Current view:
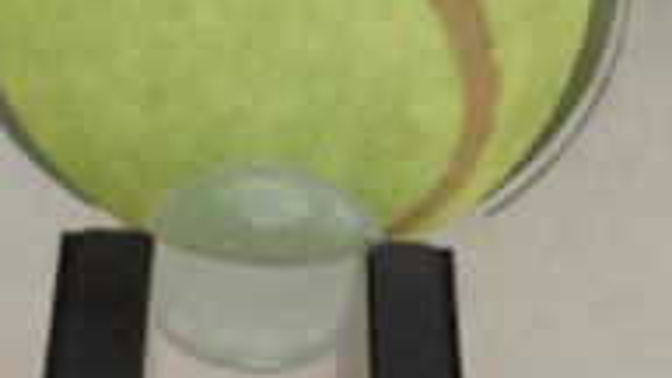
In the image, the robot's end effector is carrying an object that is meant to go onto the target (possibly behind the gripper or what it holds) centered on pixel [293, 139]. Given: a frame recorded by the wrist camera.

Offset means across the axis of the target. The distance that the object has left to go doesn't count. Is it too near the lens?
No
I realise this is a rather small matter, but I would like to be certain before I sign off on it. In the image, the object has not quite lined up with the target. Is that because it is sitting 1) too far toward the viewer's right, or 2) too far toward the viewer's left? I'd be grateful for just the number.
2
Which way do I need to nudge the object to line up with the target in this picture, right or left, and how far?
Right, 2.9 mm
